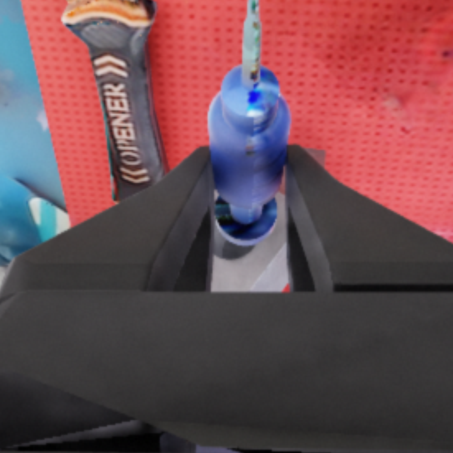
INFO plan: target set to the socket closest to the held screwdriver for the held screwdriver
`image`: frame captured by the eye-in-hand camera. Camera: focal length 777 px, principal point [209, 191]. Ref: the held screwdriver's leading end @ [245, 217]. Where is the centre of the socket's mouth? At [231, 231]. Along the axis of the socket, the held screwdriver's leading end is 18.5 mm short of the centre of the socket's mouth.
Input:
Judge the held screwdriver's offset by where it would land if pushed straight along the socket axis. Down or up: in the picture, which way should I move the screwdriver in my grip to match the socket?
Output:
up

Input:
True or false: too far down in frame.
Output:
True

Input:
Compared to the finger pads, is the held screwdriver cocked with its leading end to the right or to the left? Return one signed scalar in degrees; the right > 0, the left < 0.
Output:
-2

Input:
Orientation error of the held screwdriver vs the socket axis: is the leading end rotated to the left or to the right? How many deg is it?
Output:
13° left

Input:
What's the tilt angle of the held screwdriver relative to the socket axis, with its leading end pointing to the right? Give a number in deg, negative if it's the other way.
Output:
-13

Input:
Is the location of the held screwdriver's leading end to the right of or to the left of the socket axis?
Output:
right

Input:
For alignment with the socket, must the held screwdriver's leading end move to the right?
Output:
no

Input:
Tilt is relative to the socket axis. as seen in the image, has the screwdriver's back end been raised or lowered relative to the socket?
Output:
it's been lowered.
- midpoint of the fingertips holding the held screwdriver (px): [249, 169]
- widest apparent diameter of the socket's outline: 58 px
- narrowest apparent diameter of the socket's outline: 53 px
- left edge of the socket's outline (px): [203, 233]
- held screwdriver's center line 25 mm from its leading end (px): [246, 190]
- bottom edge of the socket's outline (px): [231, 259]
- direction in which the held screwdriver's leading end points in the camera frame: [0.04, 0.30, 0.95]
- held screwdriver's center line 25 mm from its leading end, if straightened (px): [223, 185]
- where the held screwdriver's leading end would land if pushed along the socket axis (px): [259, 236]
